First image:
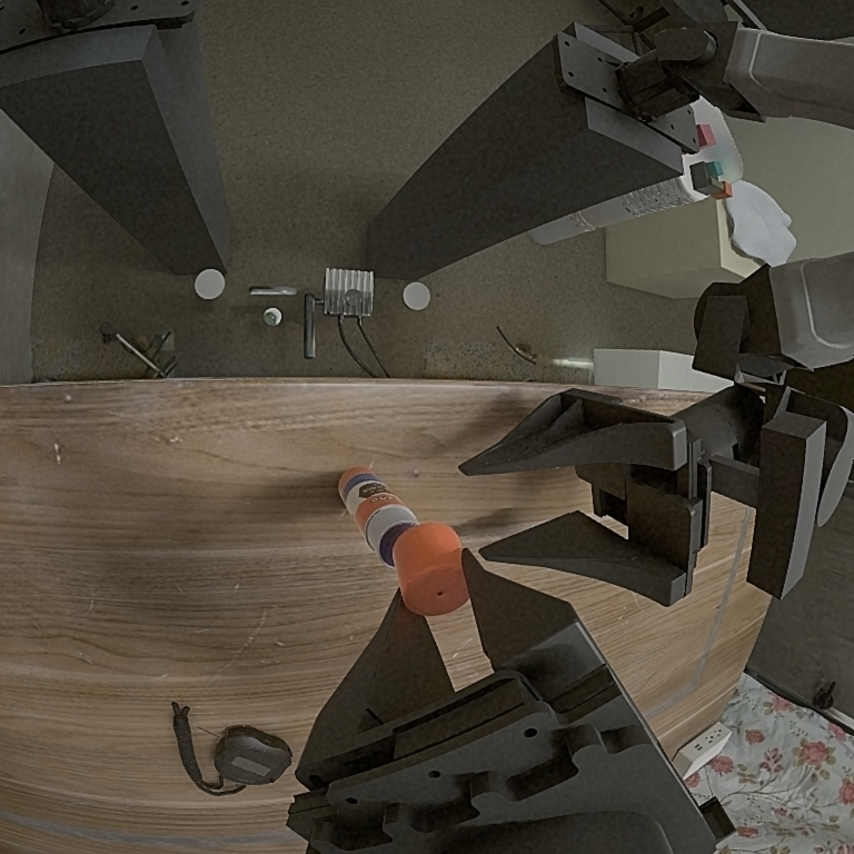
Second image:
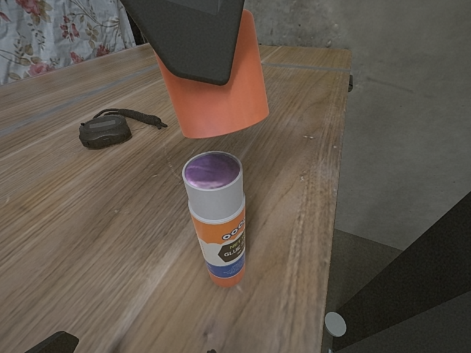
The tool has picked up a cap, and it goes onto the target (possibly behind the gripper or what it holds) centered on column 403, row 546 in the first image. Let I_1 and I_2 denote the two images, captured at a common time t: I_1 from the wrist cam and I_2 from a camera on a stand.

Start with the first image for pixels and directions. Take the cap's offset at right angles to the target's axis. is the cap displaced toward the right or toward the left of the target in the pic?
toward the right
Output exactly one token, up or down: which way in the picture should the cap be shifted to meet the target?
down
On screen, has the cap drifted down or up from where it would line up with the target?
Up
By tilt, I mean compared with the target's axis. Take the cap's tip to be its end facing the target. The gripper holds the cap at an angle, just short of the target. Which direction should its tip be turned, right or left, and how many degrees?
Left, 8.5 degrees
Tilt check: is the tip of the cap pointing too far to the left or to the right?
right
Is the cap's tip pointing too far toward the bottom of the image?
No
